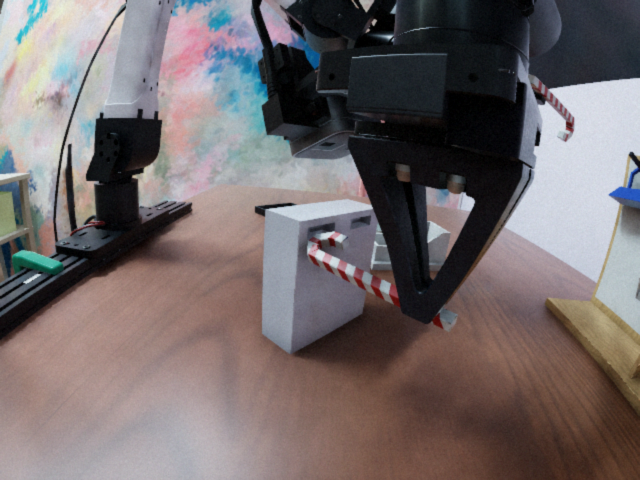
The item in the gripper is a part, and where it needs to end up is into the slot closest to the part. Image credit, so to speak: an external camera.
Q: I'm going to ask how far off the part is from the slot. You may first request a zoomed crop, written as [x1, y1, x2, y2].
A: [260, 160, 410, 310]
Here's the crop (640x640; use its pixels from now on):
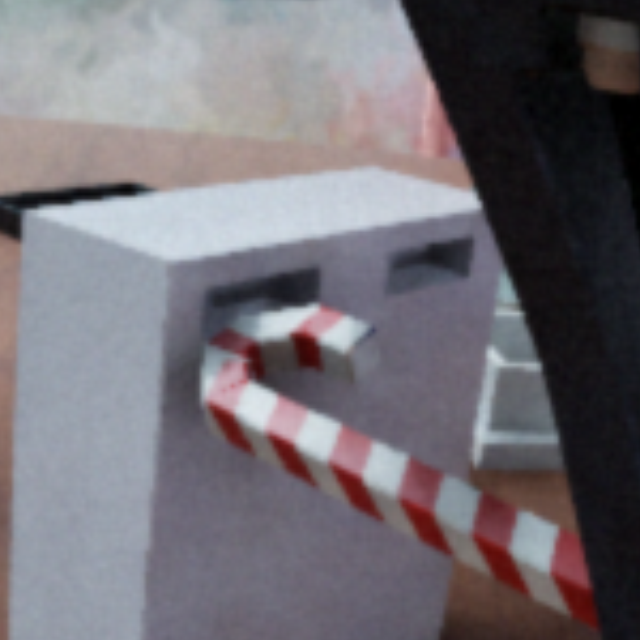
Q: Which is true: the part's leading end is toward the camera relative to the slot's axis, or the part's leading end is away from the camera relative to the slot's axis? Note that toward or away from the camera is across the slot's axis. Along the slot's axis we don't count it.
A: Toward
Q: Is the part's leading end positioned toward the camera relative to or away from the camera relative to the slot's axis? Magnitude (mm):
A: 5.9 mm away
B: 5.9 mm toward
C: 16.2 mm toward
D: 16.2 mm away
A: B
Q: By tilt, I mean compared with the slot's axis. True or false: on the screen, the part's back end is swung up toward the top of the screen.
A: False
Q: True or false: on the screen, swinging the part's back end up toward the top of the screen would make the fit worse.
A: False
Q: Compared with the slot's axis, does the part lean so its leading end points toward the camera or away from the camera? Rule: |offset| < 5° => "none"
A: none
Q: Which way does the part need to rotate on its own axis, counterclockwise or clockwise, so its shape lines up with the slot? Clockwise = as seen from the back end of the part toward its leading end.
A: Clockwise
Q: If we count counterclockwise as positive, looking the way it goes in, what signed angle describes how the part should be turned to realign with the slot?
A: -25°
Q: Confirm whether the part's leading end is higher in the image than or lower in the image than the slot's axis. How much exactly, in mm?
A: Lower, 8.2 mm
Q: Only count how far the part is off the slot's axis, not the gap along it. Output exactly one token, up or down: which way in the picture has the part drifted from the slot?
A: down
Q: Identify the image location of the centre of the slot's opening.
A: (263, 302)
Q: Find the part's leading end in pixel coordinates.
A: (224, 347)
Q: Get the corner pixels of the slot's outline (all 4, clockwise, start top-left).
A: (204, 289), (322, 265), (316, 314), (200, 342)
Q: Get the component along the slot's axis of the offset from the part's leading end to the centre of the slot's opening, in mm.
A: 0.9 mm
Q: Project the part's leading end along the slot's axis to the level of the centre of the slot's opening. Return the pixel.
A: (220, 346)
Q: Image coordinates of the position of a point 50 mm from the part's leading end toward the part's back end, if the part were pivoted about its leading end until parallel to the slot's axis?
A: (518, 462)
